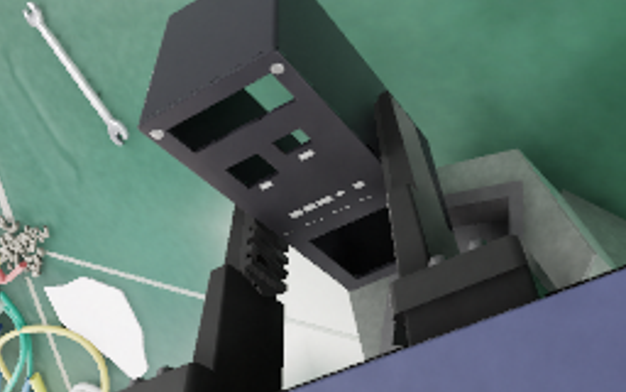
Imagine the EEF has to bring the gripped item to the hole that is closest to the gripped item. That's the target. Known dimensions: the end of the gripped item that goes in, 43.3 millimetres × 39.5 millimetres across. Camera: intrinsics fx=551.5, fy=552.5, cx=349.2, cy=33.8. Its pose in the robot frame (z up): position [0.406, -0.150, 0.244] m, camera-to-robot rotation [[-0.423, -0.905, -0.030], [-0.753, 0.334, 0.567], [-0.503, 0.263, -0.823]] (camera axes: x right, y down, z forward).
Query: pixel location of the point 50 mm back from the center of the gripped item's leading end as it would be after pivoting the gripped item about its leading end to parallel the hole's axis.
(295,136)

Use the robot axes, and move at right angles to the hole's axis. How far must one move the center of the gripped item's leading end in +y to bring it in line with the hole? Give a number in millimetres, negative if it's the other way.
-13.1

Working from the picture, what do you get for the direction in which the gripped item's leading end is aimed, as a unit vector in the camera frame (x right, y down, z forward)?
[0.51, 0.65, 0.56]

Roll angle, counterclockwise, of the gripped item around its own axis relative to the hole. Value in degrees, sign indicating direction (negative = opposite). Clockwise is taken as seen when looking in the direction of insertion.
+19.1

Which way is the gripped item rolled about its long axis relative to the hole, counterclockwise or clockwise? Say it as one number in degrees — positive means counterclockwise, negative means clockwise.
+19.1

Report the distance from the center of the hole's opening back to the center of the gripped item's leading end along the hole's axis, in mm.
19.4 mm

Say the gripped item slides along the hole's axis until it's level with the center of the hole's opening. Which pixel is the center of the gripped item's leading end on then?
(423,237)

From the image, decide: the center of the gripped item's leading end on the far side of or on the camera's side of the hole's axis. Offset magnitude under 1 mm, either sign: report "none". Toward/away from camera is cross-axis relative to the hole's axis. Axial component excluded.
far side

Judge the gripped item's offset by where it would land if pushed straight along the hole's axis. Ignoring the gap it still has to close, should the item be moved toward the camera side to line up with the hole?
Yes

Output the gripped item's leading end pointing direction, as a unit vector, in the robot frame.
[-0.82, 0.15, -0.55]

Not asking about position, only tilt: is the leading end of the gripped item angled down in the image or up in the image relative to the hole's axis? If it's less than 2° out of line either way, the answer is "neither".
down

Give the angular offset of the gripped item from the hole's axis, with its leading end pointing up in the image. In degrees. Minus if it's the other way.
-4.5

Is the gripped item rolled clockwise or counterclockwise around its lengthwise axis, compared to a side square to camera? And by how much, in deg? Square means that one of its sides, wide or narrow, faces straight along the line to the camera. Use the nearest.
clockwise, 29.0°

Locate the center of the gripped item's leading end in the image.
(392,212)

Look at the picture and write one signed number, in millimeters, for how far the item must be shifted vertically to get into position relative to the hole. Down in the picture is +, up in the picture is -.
+2.8 mm

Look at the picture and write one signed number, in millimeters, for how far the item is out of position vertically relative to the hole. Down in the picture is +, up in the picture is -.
-2.8 mm

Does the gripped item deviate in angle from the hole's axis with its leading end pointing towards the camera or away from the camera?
away

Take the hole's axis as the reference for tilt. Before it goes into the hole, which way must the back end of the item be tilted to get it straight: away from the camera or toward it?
The back end must be tilted 7.3° away from the camera.

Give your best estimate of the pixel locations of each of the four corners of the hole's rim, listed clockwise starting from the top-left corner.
(408,214), (509,196), (509,343), (392,345)

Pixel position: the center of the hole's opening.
(451,269)

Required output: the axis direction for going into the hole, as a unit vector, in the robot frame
[-0.84, 0.00, -0.54]

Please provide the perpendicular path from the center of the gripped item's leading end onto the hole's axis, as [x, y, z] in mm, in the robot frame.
[-7.1, -13.1, 10.9]
